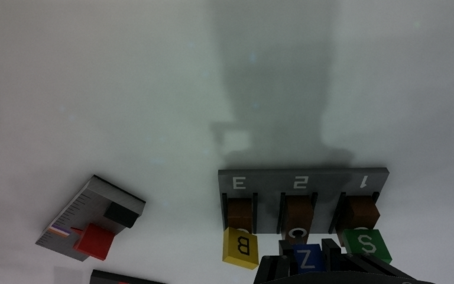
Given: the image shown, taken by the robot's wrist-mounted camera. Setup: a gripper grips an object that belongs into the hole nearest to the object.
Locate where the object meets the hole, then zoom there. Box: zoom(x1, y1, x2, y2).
zoom(240, 184, 340, 284)
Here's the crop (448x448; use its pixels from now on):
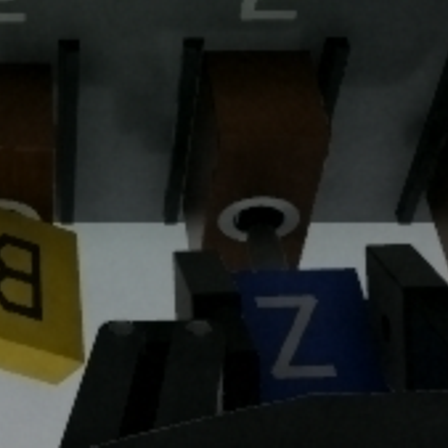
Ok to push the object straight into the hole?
No. Tilt the object's tail end 3.0° to the left and 4.3° further from the camera, pivoting on its leading end. Shift the object 2.1 mm nearer to the camera. Then slide it straight in.
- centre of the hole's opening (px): (258, 219)
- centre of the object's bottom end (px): (259, 229)
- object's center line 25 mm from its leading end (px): (294, 363)
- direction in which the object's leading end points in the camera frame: [0.00, -0.56, 0.83]
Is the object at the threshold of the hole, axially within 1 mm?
yes
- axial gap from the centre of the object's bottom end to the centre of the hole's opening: 0.6 mm
